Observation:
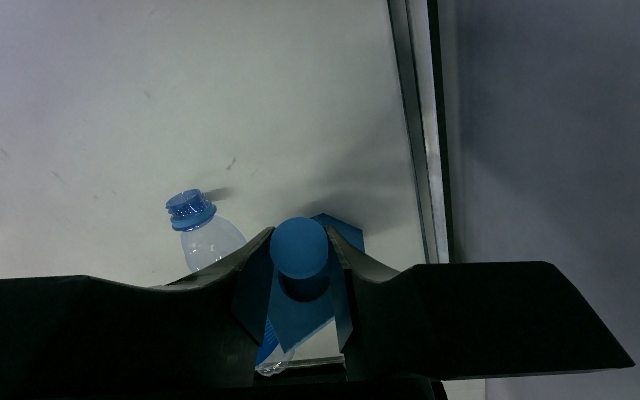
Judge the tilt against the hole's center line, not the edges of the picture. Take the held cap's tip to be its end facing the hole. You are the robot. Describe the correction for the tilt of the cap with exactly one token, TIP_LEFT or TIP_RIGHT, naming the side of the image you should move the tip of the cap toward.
TIP_RIGHT
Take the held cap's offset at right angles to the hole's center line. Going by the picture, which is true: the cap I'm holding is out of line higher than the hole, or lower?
higher
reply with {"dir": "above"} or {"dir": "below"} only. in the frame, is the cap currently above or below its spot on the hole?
{"dir": "above"}
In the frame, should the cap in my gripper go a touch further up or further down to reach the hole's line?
down
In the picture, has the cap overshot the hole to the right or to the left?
It has overshot to the right.
